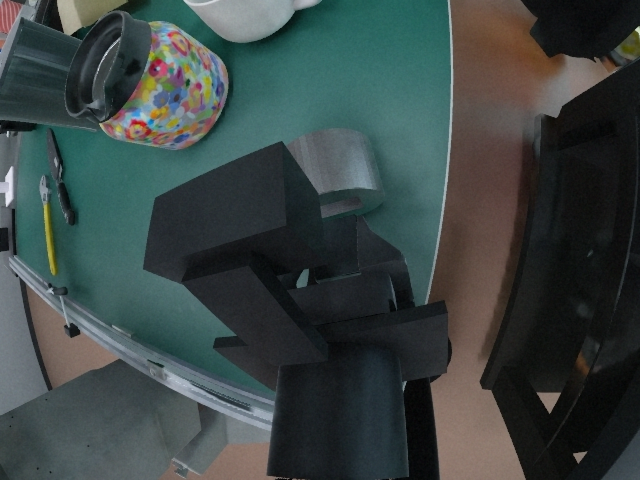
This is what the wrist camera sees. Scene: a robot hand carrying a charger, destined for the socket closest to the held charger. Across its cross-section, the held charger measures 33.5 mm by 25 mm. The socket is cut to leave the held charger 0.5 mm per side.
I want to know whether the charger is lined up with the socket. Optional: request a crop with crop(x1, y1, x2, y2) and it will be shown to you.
crop(250, 150, 370, 270)
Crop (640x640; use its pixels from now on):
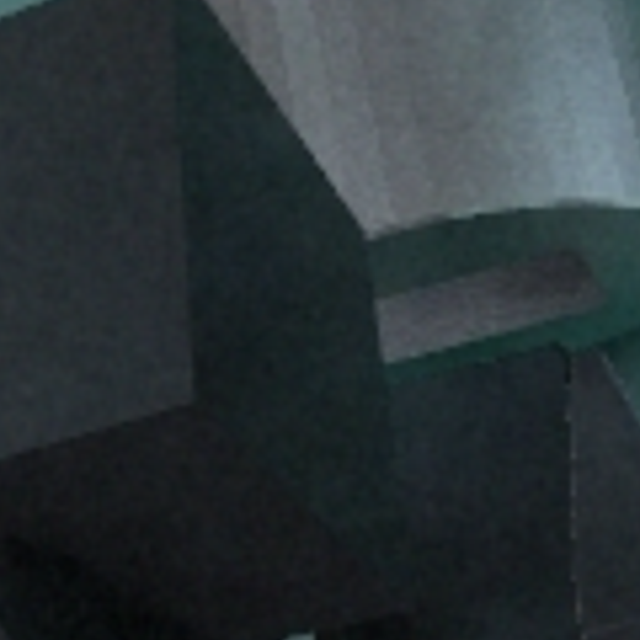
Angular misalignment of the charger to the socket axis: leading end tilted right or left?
Right
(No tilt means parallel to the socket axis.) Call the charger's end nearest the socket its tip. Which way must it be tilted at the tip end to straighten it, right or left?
left
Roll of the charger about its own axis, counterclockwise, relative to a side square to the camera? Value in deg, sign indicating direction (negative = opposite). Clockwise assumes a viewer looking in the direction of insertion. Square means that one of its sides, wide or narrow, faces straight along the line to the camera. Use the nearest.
13.2
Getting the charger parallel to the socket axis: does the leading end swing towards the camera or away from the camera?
Towards
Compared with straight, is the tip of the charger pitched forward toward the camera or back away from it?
The tip is pitched back away from the camera.
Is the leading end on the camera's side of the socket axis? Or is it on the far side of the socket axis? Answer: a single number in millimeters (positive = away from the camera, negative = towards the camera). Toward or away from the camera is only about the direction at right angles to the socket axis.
14.3
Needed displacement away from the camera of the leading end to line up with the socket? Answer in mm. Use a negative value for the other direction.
-14.3
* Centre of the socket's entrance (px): [461, 312]
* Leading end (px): [464, 402]
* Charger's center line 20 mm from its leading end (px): [485, 545]
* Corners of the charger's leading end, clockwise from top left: [312, 397], [564, 333], [605, 407], [377, 462]
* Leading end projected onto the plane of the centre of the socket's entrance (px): [453, 347]
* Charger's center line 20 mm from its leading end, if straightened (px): [494, 550]
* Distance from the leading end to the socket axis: 14.4 mm
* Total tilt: 11.0 deg
